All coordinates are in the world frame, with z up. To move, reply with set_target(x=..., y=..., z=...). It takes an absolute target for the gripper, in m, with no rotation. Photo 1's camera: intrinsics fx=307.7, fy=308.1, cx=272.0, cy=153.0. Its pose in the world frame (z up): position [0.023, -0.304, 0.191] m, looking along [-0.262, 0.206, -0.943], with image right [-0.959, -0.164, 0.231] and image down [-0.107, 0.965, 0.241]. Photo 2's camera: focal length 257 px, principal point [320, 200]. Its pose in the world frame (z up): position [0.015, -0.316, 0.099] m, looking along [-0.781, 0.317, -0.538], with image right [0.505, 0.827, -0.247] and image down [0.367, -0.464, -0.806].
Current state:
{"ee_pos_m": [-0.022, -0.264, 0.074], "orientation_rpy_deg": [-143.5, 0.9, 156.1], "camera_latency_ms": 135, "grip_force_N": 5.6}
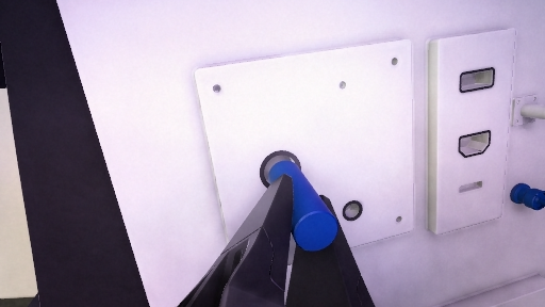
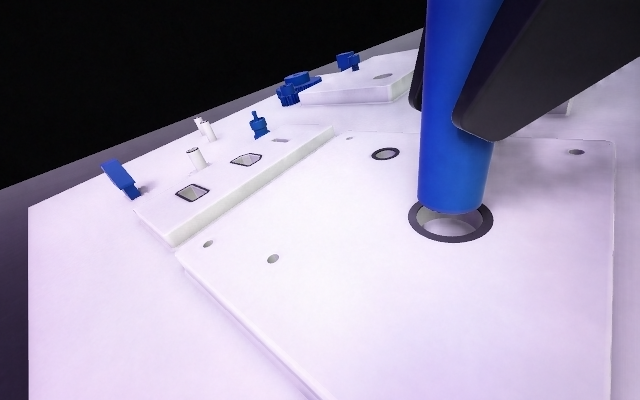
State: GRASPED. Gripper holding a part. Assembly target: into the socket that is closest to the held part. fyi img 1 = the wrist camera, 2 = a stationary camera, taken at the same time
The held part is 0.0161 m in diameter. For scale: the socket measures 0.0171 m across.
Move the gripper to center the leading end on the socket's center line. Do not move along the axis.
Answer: set_target(x=-0.022, y=-0.264, z=0.074)
